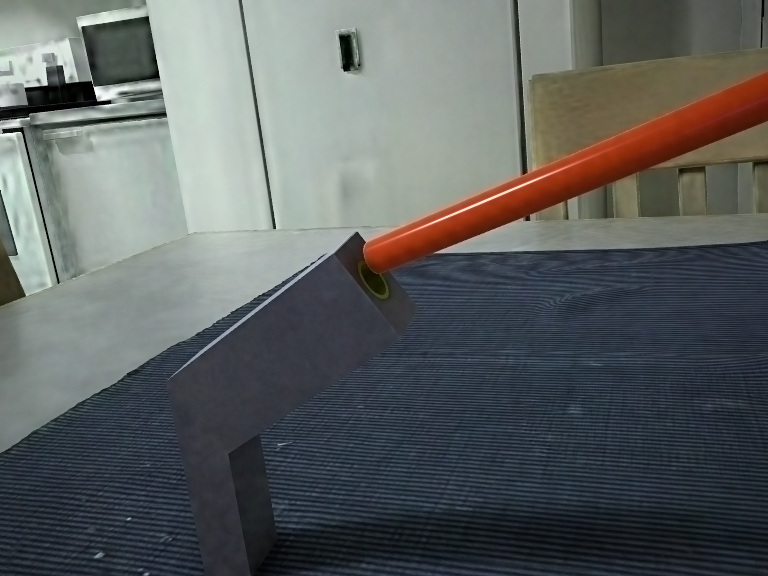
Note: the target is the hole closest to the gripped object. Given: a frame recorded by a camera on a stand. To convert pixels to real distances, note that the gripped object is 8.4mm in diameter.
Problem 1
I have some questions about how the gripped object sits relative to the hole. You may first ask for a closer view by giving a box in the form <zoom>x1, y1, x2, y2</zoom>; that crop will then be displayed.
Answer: <zoom>320, 160, 480, 320</zoom>
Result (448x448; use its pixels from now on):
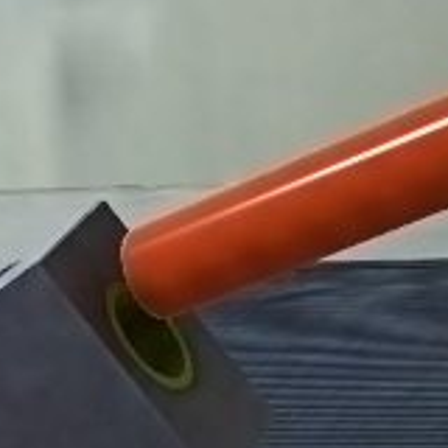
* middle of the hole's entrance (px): (149, 334)
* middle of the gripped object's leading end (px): (149, 274)
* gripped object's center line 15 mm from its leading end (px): (295, 214)
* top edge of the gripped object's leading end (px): (128, 230)
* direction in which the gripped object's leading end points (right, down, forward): [-0.81, 0.31, 0.50]
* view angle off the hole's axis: 65 deg
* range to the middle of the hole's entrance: 18.1 cm
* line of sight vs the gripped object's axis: 60 deg
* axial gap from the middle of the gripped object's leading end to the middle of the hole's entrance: 4 mm
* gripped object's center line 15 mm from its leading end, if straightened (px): (282, 175)
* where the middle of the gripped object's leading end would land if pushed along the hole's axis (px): (118, 296)
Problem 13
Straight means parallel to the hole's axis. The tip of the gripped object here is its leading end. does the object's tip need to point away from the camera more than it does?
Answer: no
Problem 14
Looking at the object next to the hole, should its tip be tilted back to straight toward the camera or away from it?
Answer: Its tip should be tilted back toward the camera.
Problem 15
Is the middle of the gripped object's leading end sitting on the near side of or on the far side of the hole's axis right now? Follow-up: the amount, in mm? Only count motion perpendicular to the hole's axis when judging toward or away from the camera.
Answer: 1 mm to the near side
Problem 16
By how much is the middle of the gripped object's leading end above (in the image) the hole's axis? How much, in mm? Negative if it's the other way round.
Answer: 4
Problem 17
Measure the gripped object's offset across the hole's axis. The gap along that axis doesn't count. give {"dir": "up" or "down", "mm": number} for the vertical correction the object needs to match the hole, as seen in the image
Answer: {"dir": "down", "mm": 4}
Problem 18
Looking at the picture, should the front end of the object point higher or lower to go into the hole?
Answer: lower
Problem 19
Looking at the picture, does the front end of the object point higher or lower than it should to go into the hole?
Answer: higher
